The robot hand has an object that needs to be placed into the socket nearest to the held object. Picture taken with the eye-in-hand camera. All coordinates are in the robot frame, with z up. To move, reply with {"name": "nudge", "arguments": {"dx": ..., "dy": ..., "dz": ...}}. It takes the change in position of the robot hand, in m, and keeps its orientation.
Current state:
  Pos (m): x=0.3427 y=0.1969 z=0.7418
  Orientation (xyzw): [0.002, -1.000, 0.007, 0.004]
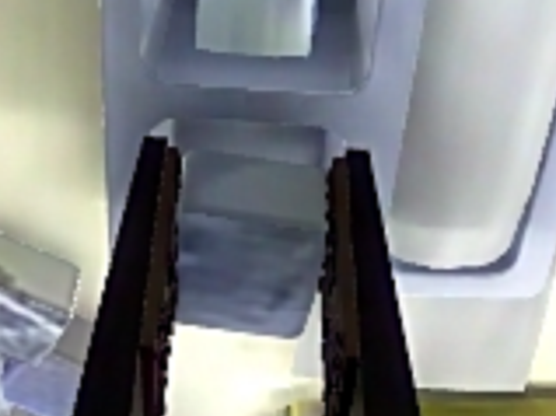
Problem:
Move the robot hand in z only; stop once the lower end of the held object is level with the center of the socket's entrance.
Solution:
{"name": "nudge", "arguments": {"dx": 0.0000, "dy": 0.0000, "dz": -0.0045}}

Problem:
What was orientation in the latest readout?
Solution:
[0.002, -1.000, 0.007, 0.004]
